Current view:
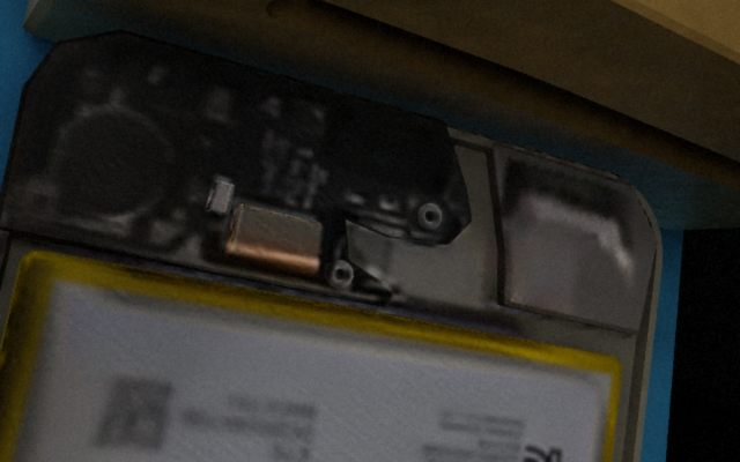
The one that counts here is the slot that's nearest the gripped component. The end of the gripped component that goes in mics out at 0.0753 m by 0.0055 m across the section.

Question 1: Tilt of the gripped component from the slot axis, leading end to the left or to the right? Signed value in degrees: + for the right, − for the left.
1
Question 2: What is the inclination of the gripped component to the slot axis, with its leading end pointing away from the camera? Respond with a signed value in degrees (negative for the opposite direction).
1
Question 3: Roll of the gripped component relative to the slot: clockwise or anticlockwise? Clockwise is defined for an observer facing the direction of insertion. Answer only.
anticlockwise
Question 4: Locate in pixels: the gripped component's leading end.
(399, 112)
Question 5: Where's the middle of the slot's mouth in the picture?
(600, 122)
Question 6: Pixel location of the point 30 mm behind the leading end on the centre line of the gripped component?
(352, 380)
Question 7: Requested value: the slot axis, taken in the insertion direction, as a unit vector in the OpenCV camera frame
[0.16, -0.98, 0.13]
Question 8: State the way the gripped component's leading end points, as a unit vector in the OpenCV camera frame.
[0.17, -0.97, 0.14]
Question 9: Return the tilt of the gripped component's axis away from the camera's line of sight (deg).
73°
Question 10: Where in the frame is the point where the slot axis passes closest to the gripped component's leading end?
(598, 138)
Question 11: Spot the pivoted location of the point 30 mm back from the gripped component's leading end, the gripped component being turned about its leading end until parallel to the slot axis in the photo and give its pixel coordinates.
(357, 381)
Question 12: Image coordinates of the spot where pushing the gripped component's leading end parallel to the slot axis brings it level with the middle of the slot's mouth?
(402, 97)
